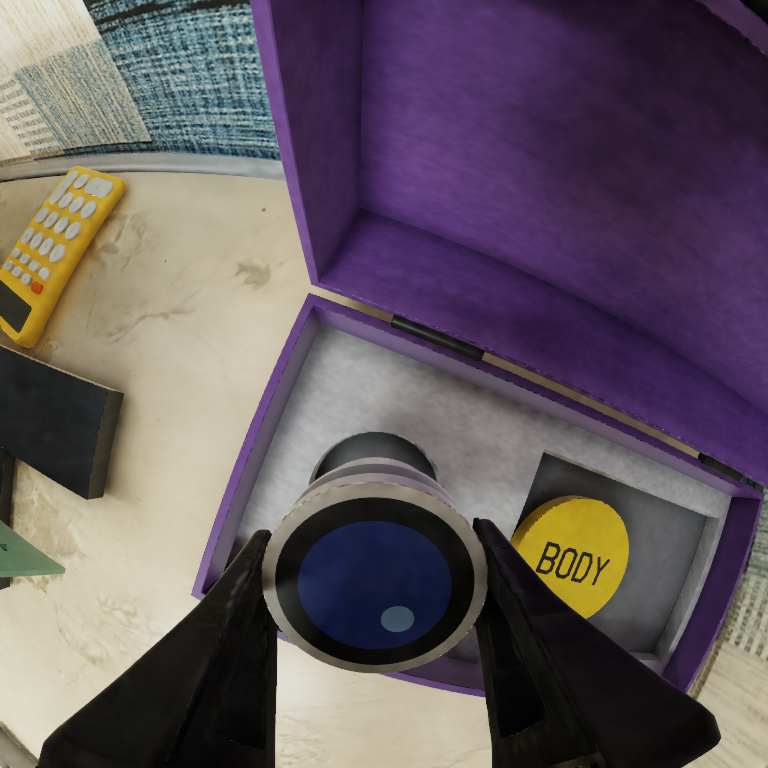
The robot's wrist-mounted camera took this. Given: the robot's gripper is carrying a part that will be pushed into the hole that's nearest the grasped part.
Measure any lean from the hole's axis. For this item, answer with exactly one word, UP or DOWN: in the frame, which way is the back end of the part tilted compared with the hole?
DOWN
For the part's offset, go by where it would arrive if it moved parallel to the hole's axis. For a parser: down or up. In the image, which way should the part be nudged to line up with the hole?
up
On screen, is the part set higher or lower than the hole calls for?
lower
